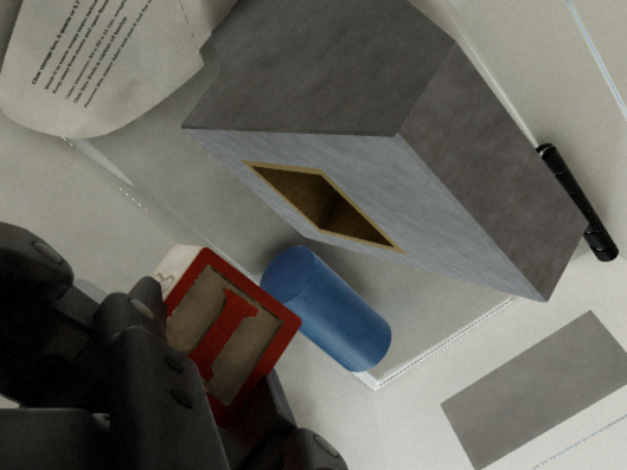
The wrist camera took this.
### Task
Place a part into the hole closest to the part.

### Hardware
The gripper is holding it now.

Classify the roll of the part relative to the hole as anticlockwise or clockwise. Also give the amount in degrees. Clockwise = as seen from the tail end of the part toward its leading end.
Anticlockwise, 15 deg
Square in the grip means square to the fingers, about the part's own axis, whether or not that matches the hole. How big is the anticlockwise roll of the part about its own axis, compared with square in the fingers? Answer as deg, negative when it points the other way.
-5
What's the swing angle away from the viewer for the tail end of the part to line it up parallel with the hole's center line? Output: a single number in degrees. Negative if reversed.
1
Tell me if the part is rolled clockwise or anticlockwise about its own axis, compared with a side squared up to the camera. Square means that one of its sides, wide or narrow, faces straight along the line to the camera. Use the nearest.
Clockwise
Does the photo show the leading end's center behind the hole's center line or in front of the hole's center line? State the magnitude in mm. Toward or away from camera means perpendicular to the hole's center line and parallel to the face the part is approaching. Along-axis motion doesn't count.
In front, 7.6 mm
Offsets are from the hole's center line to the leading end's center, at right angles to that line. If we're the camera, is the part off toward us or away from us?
toward us
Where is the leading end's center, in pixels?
(235, 278)
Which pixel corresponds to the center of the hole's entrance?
(320, 205)
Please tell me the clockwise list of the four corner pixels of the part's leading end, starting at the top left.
(175, 242), (204, 244), (304, 320), (259, 305)
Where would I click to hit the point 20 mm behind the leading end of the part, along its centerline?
(187, 347)
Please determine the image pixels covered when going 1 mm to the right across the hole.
3.8
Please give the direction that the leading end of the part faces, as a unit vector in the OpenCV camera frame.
[0.56, -0.79, 0.24]
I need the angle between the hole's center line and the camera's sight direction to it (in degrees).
74 deg
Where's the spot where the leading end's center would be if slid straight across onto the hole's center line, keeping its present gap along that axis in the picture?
(259, 298)
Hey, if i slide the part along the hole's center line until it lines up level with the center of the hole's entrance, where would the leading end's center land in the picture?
(299, 182)
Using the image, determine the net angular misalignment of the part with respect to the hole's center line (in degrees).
1 deg
